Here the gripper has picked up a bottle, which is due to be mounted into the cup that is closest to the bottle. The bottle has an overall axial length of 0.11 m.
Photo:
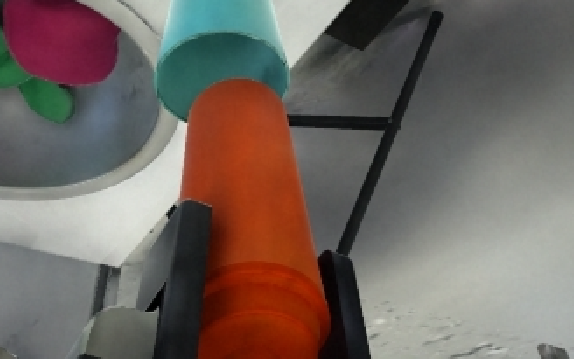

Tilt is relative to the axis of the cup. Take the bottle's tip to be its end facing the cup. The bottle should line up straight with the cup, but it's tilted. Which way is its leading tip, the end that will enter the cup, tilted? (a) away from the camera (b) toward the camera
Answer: a

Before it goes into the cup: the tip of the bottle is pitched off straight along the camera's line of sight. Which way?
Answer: Away from the lens

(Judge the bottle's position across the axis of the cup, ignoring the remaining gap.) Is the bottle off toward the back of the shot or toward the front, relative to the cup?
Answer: Toward the back

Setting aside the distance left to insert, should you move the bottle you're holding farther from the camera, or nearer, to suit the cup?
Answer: Nearer

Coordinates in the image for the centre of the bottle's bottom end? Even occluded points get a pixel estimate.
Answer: (237, 120)

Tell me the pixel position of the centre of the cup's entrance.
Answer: (223, 83)

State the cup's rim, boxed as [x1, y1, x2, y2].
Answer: [157, 33, 286, 127]

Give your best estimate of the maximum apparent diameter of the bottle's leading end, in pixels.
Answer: 98 px

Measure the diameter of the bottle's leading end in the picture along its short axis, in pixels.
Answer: 84 px

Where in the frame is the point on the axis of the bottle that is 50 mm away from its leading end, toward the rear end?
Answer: (243, 220)

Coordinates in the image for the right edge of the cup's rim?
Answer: (287, 80)

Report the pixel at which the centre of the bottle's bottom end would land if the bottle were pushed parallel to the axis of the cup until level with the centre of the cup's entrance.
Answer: (236, 100)
